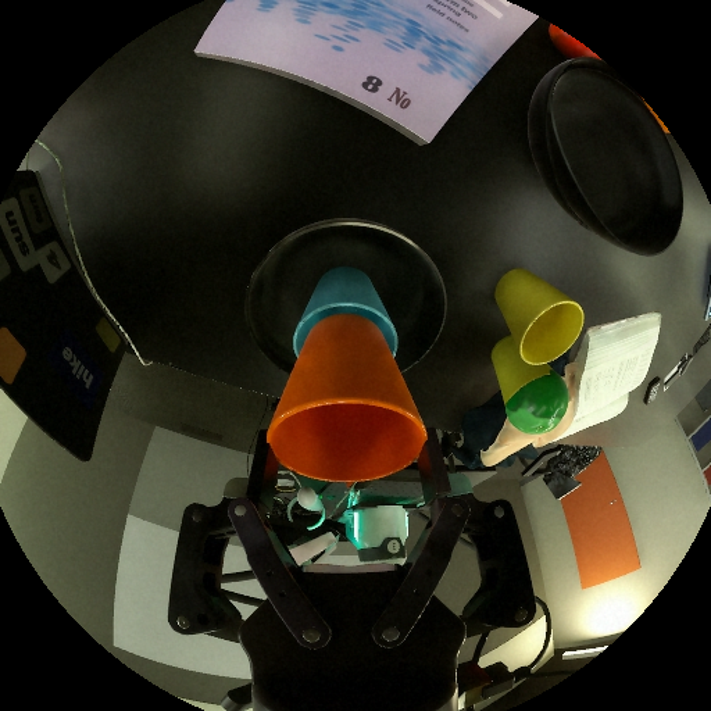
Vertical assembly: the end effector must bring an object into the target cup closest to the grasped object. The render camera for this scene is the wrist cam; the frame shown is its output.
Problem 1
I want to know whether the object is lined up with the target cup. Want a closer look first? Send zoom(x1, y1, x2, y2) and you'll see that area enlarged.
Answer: zoom(180, 240, 500, 560)
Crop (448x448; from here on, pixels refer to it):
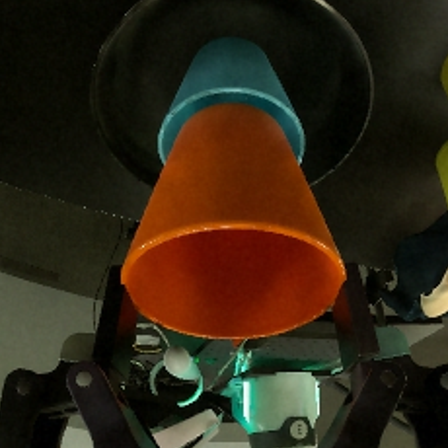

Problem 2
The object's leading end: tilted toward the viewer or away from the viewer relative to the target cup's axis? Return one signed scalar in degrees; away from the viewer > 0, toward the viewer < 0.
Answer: +4.2

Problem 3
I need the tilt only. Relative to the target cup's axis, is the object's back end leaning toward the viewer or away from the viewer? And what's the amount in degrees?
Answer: 4.2 degrees toward

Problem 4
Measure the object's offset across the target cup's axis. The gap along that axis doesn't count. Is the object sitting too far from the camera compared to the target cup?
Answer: No

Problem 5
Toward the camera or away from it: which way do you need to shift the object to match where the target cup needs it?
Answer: Away
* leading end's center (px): (231,147)
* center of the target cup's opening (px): (231,150)
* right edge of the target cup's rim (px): (300,150)
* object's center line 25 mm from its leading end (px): (231,181)
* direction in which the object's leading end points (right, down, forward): [-0.04, -0.64, 0.77]
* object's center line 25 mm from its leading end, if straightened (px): (231,184)
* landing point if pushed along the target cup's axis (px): (231,140)
